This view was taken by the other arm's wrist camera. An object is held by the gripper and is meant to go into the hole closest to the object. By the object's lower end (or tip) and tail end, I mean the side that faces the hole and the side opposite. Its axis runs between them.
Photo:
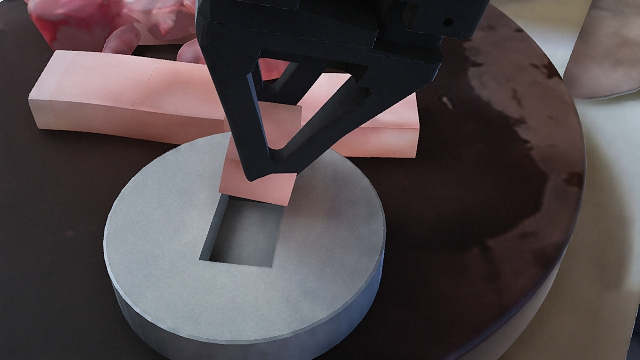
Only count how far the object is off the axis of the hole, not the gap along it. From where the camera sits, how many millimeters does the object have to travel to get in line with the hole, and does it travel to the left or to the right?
6 mm, to the left
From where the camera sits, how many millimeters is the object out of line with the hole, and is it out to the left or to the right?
6 mm, to the right
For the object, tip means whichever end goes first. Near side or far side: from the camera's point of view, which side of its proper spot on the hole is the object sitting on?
Far side
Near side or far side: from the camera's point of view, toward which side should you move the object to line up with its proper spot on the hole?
Near side
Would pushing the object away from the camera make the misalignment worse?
Yes
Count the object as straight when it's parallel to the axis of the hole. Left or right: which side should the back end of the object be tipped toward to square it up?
Left
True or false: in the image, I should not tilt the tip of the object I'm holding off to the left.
True
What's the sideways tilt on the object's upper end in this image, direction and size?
Right, 13°
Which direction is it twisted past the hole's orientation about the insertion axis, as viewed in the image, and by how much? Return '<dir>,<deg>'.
counterclockwise,4
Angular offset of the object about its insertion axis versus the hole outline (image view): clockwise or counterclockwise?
counterclockwise
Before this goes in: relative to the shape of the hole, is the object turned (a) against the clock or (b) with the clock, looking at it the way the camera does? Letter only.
a
